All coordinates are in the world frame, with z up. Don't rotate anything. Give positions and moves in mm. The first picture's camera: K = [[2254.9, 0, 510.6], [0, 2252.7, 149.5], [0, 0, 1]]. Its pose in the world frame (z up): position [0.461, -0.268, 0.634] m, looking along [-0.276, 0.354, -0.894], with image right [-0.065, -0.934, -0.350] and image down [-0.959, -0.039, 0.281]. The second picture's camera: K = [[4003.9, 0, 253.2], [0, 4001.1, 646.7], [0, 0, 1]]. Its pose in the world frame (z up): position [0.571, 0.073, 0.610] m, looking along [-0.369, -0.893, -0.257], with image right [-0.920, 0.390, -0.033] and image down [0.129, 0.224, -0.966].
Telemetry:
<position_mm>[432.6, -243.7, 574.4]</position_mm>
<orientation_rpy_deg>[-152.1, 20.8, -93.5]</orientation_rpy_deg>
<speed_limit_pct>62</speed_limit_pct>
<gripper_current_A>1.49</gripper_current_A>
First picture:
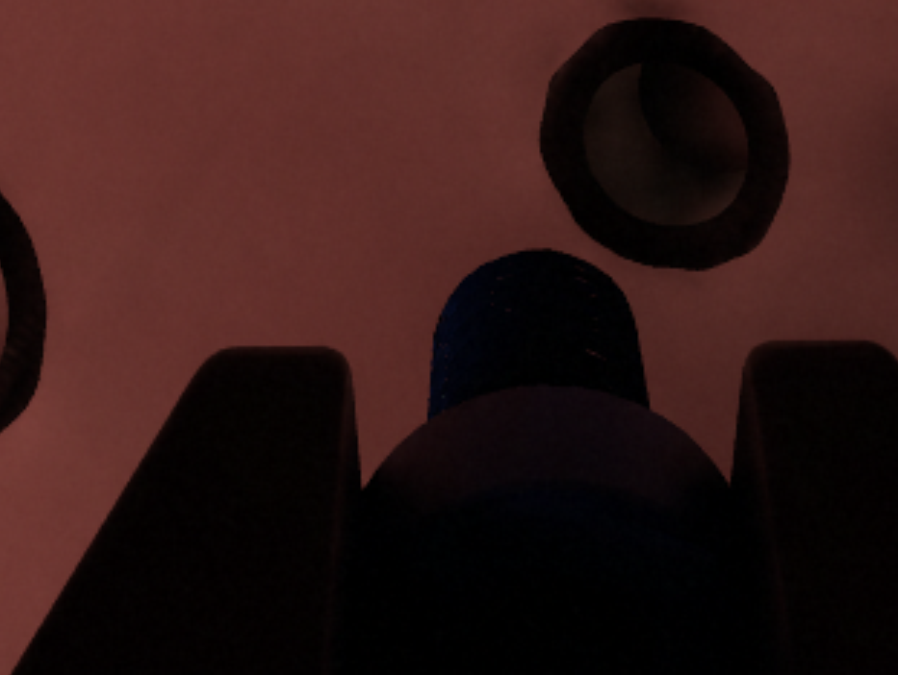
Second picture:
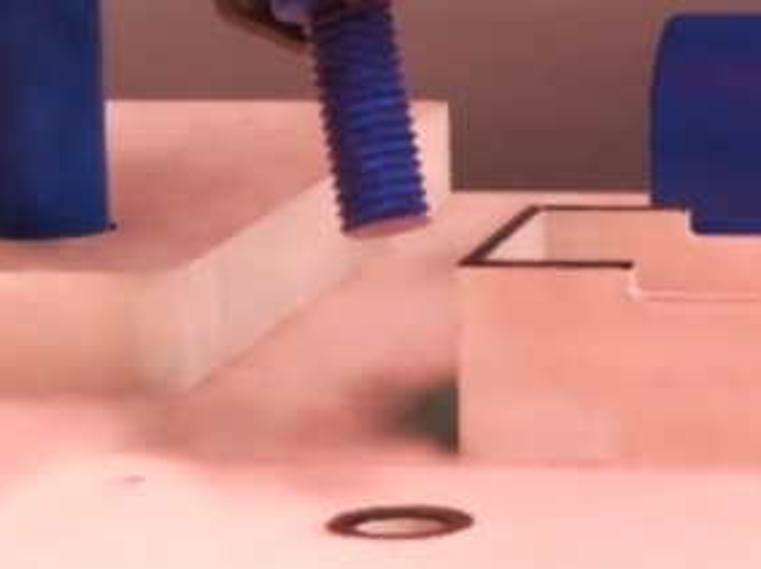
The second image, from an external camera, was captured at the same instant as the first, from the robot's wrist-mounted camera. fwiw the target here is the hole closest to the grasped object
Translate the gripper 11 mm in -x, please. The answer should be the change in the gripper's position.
[-11.0, 0.0, 0.0]
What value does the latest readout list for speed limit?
62%
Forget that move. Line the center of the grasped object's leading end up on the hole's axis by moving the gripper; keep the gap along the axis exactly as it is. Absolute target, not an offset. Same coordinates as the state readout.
[433.1, -241.3, 574.4]
